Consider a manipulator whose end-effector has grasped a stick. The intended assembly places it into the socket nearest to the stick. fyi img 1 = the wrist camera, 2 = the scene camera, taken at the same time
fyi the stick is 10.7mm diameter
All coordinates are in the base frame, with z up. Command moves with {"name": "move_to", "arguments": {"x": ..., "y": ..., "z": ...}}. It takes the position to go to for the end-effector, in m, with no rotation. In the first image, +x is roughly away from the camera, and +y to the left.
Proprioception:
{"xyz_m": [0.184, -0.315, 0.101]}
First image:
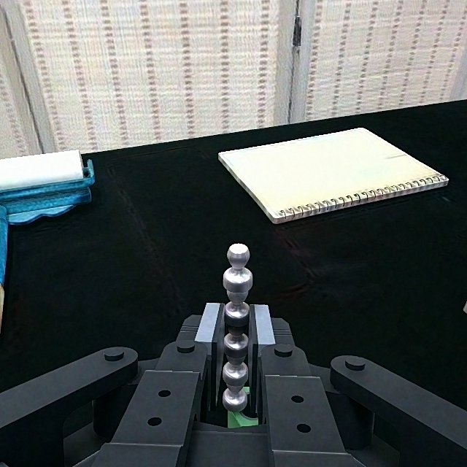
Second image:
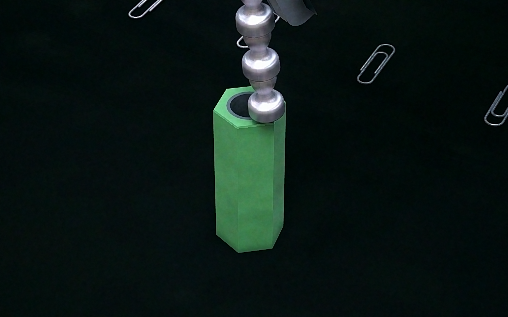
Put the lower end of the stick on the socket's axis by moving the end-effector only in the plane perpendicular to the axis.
{"name": "move_to", "arguments": {"x": 0.184, "y": -0.323, "z": 0.101}}
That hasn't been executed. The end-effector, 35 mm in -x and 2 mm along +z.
{"name": "move_to", "arguments": {"x": 0.149, "y": -0.315, "z": 0.103}}
